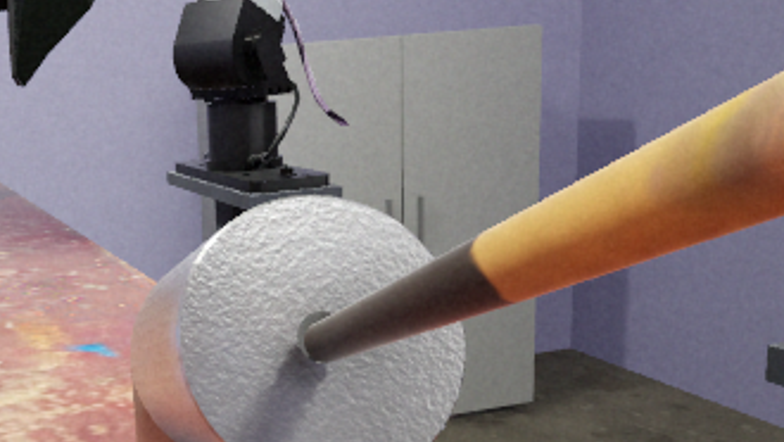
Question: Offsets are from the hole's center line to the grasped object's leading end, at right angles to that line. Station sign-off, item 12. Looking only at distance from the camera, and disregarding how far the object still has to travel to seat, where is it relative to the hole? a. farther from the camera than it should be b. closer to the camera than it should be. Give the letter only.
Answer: b
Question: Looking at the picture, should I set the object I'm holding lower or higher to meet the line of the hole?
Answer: higher
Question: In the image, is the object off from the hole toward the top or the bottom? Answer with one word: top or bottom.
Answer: bottom
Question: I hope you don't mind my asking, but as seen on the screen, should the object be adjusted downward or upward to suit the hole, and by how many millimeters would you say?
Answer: Upward, 1.1 mm
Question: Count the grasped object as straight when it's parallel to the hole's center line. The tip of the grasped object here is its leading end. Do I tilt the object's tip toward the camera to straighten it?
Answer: No.
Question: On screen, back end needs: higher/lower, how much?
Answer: Lower, 6°
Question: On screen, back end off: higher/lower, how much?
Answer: Higher, 6°
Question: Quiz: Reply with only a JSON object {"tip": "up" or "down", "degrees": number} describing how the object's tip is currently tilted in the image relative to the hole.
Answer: {"tip": "down", "degrees": 6}
